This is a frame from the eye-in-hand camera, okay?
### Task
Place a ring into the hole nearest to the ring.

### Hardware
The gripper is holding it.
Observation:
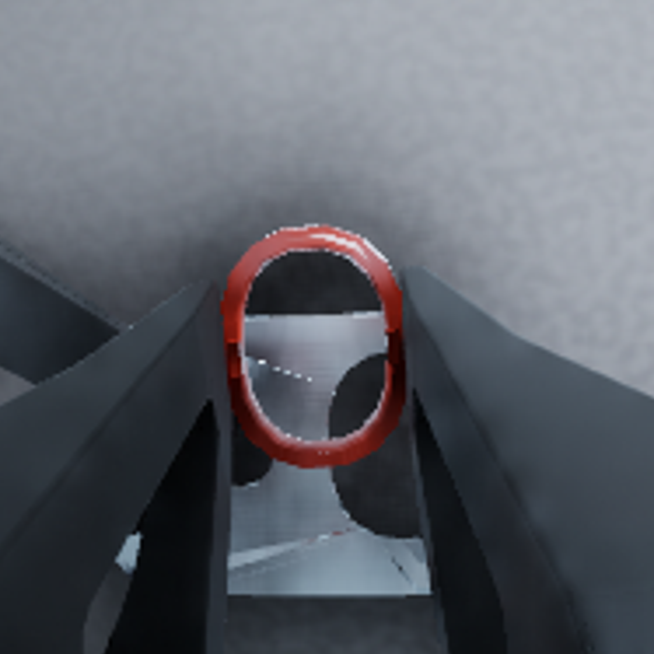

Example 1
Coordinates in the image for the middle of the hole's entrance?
[297, 461]
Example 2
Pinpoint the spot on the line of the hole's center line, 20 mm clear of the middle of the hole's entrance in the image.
[269, 512]
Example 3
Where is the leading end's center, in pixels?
[315, 345]
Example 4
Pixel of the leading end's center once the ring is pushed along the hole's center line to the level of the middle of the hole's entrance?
[318, 341]
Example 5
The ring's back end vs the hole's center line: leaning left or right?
right
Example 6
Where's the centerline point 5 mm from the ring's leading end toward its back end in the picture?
[313, 352]
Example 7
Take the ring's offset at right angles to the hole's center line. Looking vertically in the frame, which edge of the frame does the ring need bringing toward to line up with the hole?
The bottom edge
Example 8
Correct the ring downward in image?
Yes
